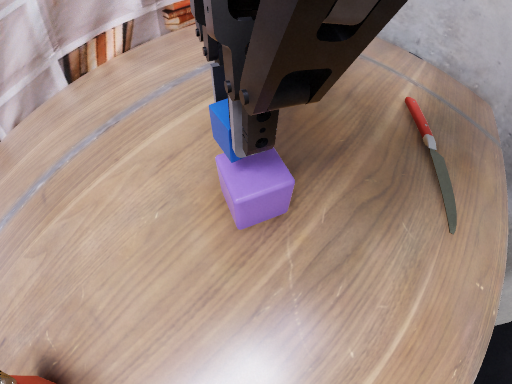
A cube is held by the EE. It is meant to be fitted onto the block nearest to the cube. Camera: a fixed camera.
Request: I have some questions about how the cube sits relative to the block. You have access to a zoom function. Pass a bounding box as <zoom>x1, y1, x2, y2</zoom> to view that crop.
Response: <zoom>130, 80, 330, 280</zoom>
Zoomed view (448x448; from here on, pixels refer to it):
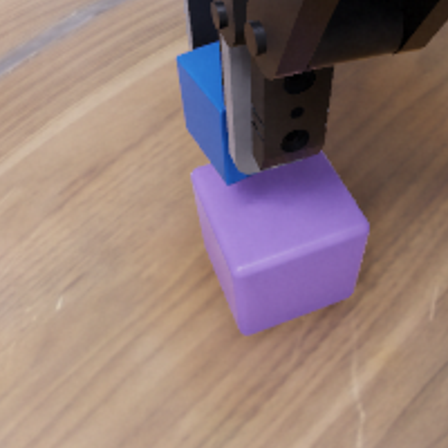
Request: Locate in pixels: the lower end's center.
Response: (247, 139)
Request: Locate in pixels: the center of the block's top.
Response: (276, 194)
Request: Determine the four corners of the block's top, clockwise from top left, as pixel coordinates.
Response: (189, 167), (311, 131), (372, 225), (234, 273)
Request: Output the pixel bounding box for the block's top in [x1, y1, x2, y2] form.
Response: [189, 131, 372, 273]
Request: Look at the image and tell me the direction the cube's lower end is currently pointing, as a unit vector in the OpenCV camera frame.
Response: [-0.02, 0.55, 0.84]
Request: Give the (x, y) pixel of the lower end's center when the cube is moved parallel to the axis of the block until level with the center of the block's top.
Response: (249, 181)
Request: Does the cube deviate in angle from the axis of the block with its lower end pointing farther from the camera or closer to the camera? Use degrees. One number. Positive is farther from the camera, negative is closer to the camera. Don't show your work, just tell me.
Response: 0
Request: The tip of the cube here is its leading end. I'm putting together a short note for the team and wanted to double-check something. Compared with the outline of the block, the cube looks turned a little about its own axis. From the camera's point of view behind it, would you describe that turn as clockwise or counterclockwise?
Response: Counterclockwise
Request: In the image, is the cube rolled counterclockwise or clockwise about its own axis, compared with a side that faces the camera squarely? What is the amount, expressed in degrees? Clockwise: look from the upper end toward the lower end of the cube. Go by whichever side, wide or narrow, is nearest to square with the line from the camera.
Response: counterclockwise, 27 degrees
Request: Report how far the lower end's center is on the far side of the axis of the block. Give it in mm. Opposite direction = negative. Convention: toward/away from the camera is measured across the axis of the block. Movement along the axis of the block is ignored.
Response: 5.5
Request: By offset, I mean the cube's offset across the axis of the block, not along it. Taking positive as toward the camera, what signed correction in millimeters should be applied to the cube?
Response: +5.5 mm
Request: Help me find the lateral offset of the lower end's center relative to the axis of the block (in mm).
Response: 9.5 mm
